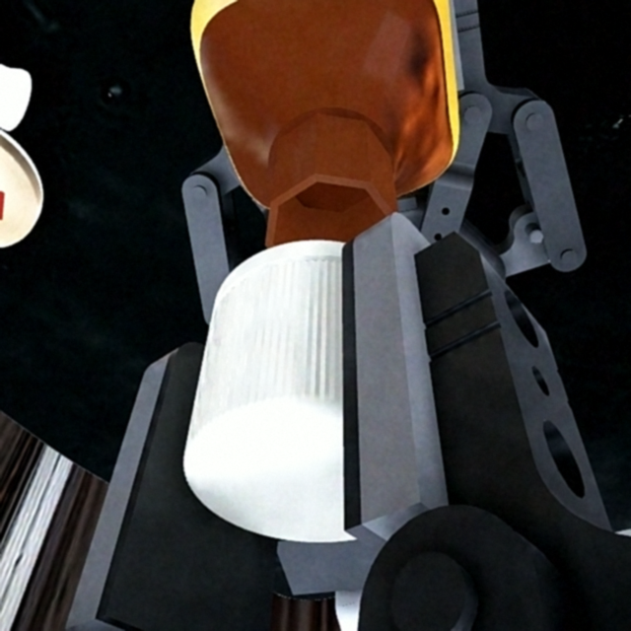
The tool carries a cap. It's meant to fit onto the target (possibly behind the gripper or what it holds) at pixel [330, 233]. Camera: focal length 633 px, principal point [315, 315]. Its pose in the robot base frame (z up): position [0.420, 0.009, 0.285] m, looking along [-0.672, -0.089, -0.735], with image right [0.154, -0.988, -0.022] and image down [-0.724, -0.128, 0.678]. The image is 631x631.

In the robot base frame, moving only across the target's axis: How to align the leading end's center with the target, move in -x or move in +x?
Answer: -x
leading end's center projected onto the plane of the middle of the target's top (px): [321, 219]
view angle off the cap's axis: 45.2 degrees
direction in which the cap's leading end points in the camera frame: [0.03, -0.70, 0.71]
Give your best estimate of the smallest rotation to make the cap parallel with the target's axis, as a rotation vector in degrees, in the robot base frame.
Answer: [0, 2, 0]
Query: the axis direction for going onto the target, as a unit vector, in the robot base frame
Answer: [0.00, 0.00, -1.00]
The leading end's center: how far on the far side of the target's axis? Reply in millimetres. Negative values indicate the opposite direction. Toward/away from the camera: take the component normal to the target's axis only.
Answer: -2.8
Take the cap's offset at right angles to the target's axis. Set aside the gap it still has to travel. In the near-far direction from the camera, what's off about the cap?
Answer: It's too near the camera.
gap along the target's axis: 25.3 mm
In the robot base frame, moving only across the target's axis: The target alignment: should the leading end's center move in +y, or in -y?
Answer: -y
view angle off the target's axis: 35.3 degrees
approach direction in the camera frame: [0.02, -0.68, 0.73]
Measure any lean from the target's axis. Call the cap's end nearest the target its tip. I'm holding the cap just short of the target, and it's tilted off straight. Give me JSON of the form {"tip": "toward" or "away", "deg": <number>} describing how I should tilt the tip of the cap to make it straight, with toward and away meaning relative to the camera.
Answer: {"tip": "away", "deg": 1.8}
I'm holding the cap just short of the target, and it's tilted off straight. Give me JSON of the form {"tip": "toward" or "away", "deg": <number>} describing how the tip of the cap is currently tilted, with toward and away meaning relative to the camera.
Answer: {"tip": "toward", "deg": 1.8}
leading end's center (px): [319, 323]
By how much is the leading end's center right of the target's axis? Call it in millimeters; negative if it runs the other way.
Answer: -1.5
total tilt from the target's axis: 1.8 degrees
